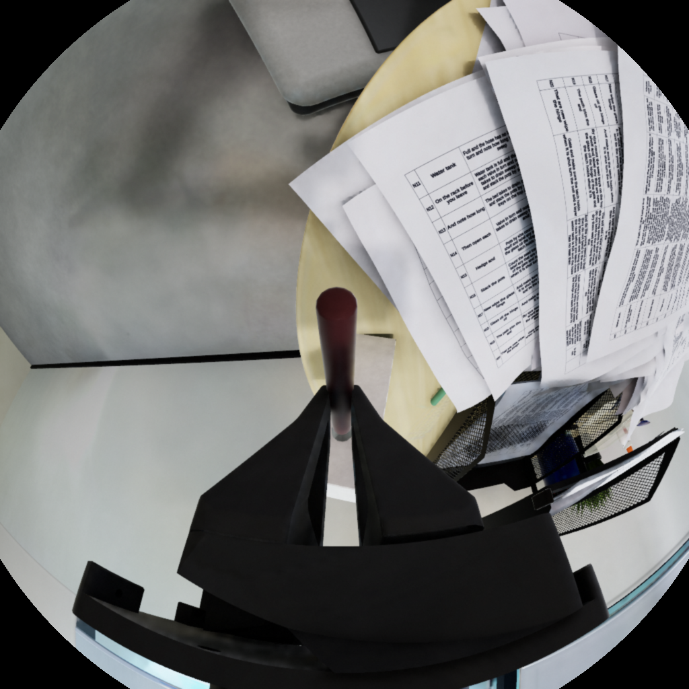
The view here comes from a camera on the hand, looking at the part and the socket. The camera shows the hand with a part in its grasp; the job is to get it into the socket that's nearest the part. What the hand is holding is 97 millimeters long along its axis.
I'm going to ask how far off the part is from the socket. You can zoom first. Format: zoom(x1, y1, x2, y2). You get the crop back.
zoom(280, 370, 400, 490)
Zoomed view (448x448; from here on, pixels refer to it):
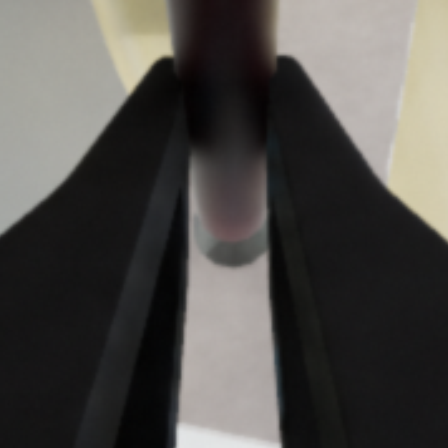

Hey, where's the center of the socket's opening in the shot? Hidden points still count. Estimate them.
[233, 227]

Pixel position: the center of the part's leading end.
[232, 206]

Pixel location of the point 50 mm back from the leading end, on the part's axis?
[225, 56]

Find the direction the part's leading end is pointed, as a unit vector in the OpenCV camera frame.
[0.01, 0.57, 0.82]

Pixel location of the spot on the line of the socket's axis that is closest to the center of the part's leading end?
[228, 181]

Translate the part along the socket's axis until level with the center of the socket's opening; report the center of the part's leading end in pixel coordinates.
[236, 250]

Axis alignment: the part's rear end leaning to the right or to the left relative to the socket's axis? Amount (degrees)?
Right, 1°

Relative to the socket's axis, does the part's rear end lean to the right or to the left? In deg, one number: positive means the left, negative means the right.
-1

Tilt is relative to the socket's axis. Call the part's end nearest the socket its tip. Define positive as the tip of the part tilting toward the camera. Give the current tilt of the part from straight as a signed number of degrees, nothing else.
-9

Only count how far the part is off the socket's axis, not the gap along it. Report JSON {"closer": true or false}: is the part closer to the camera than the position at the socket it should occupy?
{"closer": true}

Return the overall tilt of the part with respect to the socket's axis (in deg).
9°
